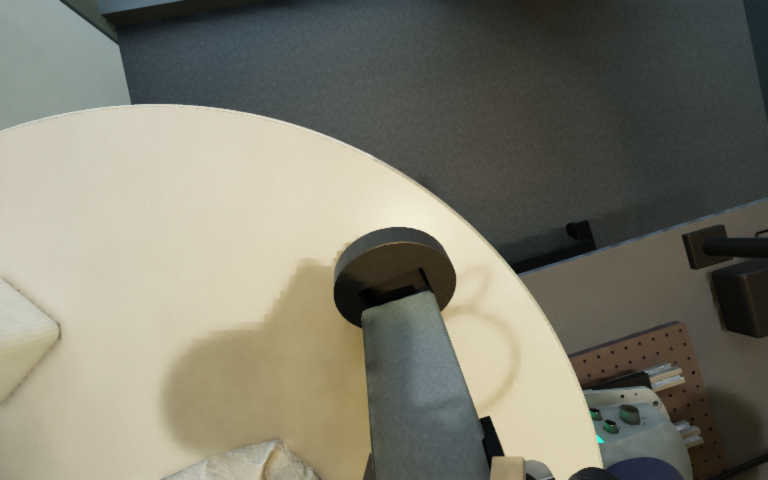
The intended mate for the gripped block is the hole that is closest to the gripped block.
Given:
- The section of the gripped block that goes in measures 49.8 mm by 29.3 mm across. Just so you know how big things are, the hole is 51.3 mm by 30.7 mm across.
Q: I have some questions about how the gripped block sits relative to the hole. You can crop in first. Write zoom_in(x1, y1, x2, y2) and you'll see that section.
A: zoom_in(250, 150, 580, 480)
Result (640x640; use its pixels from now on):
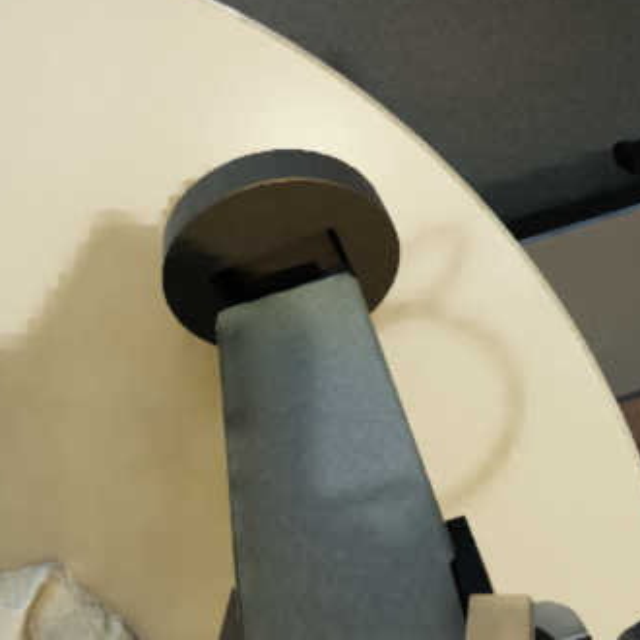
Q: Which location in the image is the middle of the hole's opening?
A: (283, 277)
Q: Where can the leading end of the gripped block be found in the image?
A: (293, 314)
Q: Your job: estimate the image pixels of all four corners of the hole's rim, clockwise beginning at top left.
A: (207, 276), (332, 225), (356, 277), (239, 323)
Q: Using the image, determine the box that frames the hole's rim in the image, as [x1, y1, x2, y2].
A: [207, 225, 356, 323]
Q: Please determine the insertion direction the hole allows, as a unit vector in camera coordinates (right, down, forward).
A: [-0.13, -0.57, 0.81]
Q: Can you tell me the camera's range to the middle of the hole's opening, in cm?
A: 22.6 cm
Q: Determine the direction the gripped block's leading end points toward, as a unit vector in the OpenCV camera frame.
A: [-0.12, -0.56, 0.82]
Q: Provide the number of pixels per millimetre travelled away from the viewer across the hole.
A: 1.8
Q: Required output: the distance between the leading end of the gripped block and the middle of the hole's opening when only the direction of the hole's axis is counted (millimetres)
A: 22.5
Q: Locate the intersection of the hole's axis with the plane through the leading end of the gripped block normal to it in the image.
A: (294, 321)
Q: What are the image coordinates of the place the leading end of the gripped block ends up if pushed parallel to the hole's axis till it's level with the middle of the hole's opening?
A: (283, 270)
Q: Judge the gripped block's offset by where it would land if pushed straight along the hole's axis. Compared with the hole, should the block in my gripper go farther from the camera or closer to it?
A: It should go farther from the camera.
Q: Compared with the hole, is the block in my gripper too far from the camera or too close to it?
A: It's too close to the camera.
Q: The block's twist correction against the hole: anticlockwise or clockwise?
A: The twist correction is anticlockwise.
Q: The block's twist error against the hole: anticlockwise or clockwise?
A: The twist error is clockwise.
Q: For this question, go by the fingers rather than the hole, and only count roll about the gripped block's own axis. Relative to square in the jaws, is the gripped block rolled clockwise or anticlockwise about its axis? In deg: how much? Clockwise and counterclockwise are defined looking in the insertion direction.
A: 5 degrees clockwise
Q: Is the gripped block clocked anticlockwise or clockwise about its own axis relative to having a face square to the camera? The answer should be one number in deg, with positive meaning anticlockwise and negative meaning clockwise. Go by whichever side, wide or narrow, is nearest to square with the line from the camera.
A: 7
